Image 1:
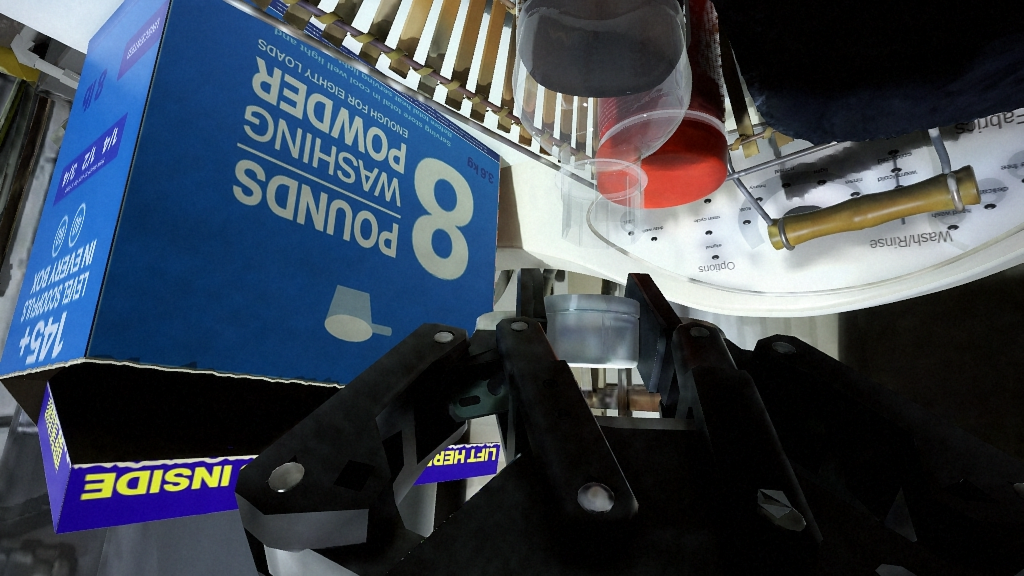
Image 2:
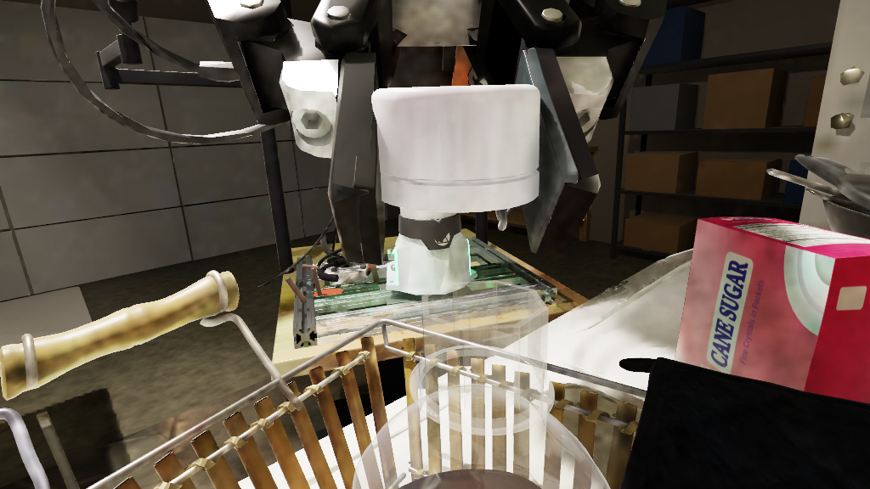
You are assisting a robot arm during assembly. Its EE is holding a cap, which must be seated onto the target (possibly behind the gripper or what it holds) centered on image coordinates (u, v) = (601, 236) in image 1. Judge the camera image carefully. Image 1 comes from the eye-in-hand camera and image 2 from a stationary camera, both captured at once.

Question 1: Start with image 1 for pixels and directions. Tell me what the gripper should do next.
Tilt the cap's rear end 4 degrees closer to the camera, pivoting on its leading end. Move the cap 3.9 mm right and 2.7 mm farther from the camera. Then guide it straight on.
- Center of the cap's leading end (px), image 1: (588, 302)
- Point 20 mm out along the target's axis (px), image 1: (600, 296)
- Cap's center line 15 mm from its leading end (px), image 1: (587, 351)
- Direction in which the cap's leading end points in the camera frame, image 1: [0.05, -0.98, 0.18]
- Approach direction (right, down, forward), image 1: [0.06, -0.97, 0.26]
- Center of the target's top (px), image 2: (481, 301)
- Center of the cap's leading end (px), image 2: (455, 192)
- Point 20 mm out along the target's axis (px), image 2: (479, 206)
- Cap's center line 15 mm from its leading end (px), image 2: (454, 112)
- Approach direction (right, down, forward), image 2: [0.04, 0.96, 0.26]
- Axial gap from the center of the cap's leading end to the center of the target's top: 22.7 mm
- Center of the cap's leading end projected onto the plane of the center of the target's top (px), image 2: (459, 299)
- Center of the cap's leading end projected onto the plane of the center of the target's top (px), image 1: (589, 233)
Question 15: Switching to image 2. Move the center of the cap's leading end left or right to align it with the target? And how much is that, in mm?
Right, 4.6 mm
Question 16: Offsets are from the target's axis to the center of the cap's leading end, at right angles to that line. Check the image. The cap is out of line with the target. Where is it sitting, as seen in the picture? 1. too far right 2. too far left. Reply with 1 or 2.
2
